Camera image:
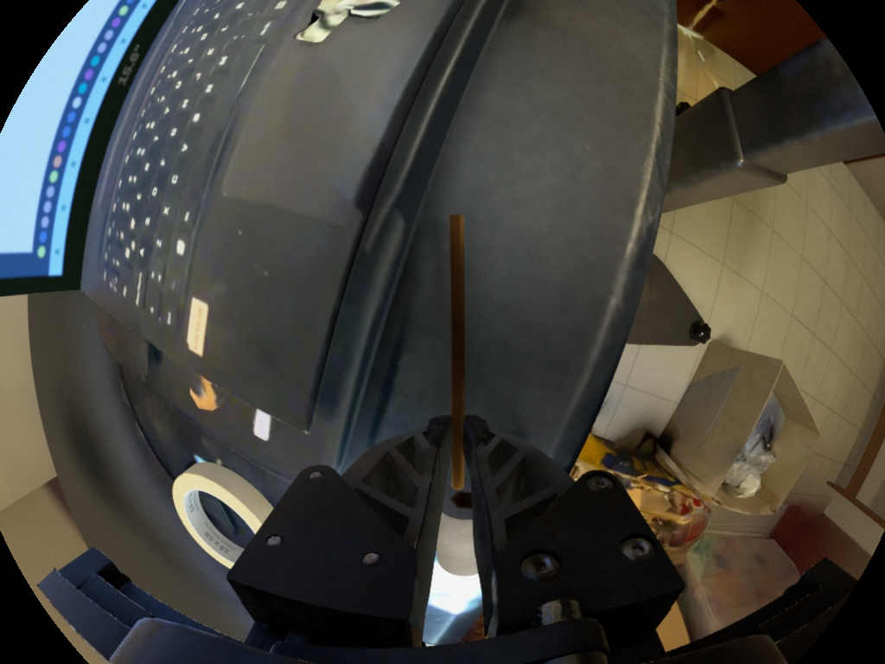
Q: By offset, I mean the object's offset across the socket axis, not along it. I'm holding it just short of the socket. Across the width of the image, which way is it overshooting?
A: To the left.
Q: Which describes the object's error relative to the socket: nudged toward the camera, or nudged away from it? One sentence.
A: It's nudged toward the camera.
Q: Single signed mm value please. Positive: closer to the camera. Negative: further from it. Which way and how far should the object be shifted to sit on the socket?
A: -2
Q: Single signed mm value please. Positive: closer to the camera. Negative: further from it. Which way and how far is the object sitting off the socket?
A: 2
